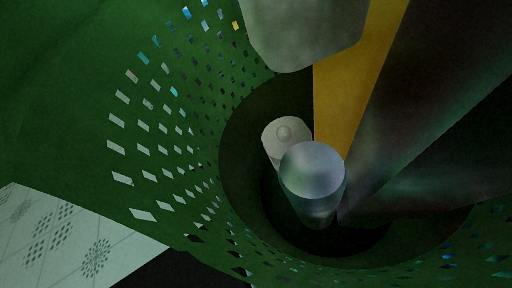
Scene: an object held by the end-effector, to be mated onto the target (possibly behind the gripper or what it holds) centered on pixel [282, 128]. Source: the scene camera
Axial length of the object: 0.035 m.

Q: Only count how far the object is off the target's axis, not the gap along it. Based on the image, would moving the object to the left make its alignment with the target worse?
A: No
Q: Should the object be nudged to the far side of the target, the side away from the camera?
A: No
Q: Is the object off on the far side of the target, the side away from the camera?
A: Yes
